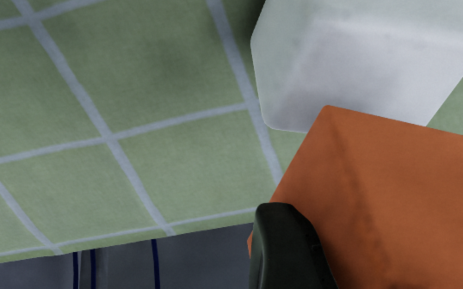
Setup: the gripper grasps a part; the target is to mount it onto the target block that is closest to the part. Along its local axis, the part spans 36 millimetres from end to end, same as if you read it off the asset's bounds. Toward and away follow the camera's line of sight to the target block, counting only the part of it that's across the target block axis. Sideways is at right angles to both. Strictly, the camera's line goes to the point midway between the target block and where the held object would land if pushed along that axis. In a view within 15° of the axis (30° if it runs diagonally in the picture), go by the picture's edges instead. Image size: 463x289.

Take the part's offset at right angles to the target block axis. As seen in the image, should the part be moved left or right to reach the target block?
Right
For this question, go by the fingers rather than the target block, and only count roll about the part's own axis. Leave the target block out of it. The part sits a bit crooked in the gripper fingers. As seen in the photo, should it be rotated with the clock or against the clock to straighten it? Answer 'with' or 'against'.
against
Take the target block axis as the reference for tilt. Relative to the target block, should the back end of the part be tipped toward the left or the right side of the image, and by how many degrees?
Toward the left side, 5 degrees
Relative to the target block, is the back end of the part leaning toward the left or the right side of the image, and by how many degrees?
Toward the right side, 5 degrees
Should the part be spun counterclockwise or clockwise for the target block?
Counterclockwise
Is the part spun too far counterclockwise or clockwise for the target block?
Clockwise
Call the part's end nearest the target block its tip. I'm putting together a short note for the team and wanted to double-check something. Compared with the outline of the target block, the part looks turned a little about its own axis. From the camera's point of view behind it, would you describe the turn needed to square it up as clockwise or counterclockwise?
Counterclockwise
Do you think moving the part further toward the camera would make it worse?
No
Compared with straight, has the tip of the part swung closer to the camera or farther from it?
farther
